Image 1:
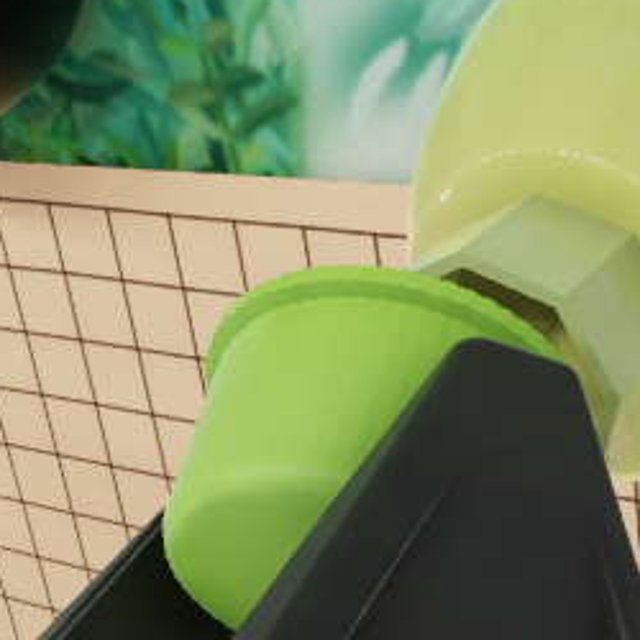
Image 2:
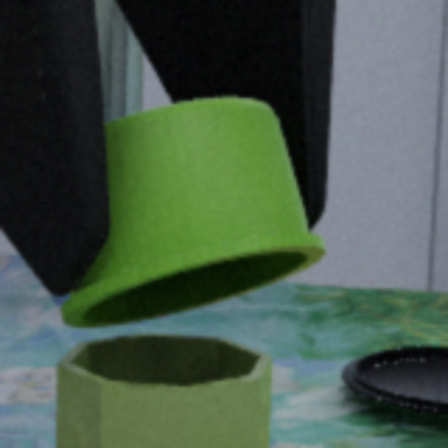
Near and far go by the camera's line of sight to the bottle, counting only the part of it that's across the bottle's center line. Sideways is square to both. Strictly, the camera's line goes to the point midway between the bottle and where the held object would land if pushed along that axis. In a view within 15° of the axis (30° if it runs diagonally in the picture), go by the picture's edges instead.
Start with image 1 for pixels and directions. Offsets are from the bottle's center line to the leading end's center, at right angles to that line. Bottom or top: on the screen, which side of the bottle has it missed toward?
top
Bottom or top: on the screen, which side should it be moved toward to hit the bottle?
bottom
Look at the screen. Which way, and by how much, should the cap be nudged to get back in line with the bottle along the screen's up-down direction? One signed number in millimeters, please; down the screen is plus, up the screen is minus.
+4.6 mm
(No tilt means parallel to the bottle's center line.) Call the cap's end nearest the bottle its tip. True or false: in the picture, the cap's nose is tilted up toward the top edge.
True
